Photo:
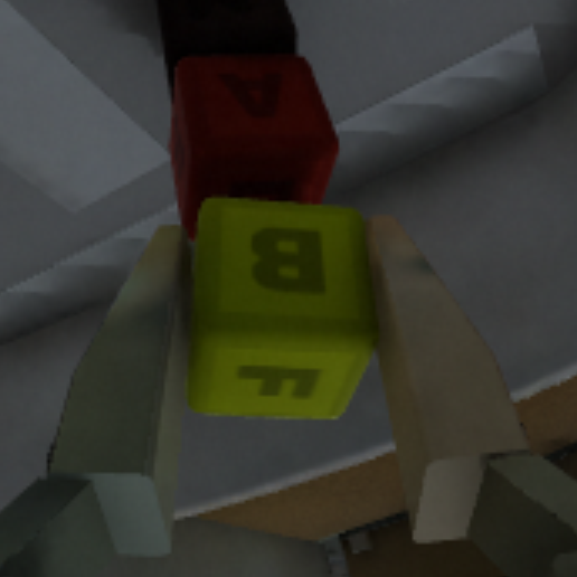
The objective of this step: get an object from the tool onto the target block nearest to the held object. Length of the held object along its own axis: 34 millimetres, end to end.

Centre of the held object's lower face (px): (272, 248)
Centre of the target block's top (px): (260, 200)
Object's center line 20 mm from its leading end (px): (275, 323)
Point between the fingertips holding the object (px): (277, 254)
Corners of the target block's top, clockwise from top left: (198, 156), (341, 149), (312, 236), (187, 245)
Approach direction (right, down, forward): [-0.21, -0.73, 0.65]
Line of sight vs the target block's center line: 53°
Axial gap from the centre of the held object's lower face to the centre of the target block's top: 14 mm
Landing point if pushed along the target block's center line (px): (260, 199)

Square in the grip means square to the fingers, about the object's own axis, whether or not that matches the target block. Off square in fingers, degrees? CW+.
+10°

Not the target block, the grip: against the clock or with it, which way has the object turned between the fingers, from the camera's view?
with

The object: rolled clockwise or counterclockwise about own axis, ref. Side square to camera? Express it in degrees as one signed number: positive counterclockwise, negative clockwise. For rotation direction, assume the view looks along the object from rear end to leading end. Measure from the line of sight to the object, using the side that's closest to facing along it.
-9

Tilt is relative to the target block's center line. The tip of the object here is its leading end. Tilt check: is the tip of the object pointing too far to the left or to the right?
right

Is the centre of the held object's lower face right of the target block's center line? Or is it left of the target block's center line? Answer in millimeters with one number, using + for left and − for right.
0

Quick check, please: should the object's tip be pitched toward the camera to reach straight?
Yes

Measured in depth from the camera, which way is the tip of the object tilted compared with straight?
Away from the camera
